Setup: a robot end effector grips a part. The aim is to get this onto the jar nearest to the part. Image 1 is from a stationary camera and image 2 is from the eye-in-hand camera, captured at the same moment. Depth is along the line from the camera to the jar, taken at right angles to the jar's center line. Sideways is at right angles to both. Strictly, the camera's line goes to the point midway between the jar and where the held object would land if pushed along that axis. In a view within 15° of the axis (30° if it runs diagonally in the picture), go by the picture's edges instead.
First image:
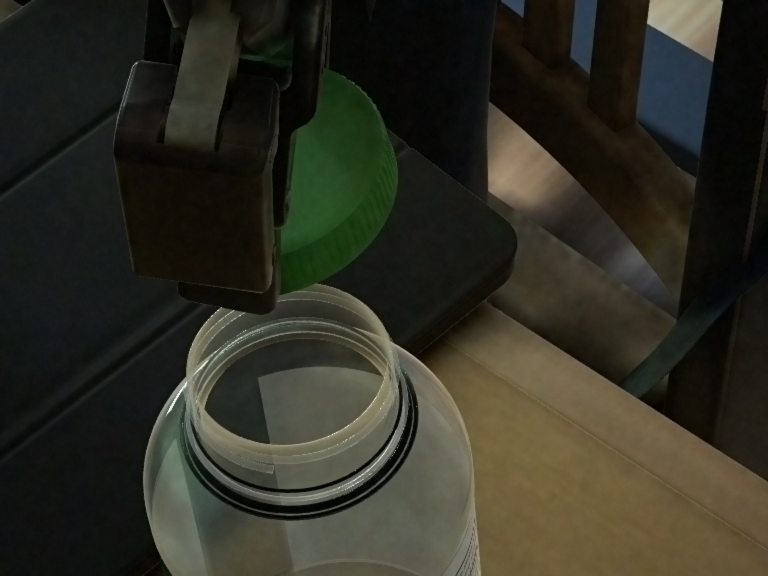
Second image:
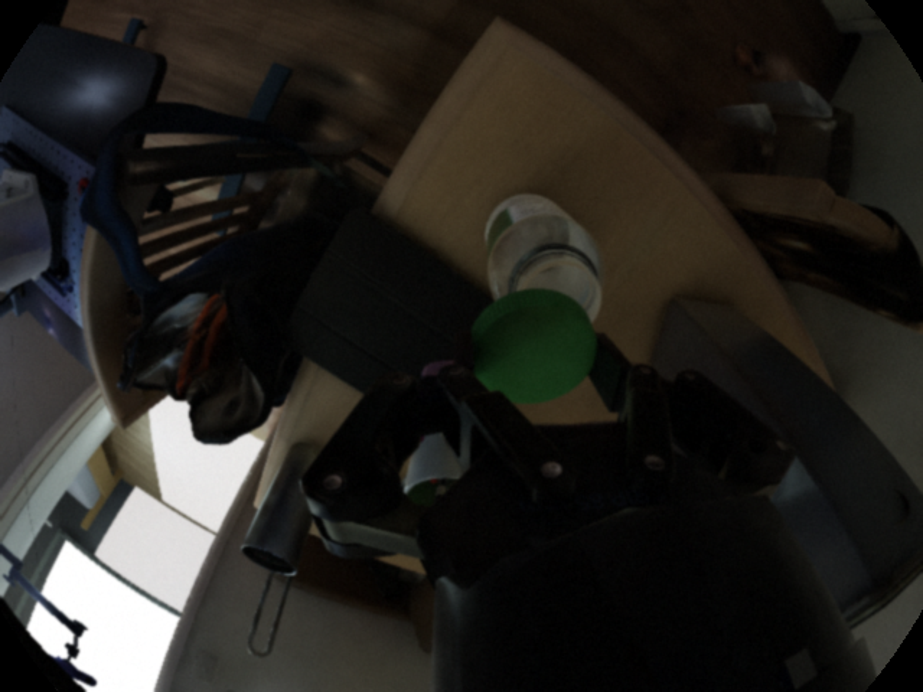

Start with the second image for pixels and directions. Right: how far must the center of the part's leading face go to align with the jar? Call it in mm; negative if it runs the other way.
21.3
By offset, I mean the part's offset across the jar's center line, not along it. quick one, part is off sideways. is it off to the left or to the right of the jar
to the left
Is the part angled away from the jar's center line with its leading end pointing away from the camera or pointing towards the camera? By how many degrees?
towards, 6°
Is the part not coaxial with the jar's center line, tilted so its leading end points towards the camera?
yes
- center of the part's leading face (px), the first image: (266, 190)
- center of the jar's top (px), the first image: (289, 363)
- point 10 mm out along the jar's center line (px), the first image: (284, 337)
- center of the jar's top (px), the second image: (561, 303)
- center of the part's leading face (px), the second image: (531, 344)
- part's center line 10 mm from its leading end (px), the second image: (535, 357)
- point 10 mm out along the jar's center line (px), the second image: (565, 311)
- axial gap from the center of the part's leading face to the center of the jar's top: 36.0 mm
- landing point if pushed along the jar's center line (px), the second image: (523, 310)
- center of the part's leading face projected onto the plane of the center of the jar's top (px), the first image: (283, 289)
